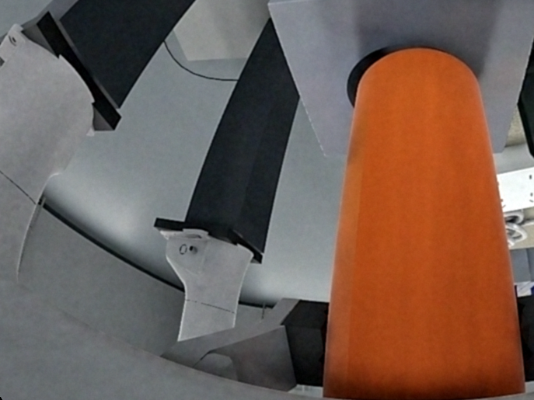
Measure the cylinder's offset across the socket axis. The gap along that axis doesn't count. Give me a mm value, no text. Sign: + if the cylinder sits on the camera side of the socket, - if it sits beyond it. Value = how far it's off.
4

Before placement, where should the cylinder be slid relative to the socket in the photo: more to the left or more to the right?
It should be slid more to the left.

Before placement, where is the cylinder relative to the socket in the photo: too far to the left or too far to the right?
It's too far to the right.

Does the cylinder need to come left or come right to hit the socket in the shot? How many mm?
Left, 4 mm

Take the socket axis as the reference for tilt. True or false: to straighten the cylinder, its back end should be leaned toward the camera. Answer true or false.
false
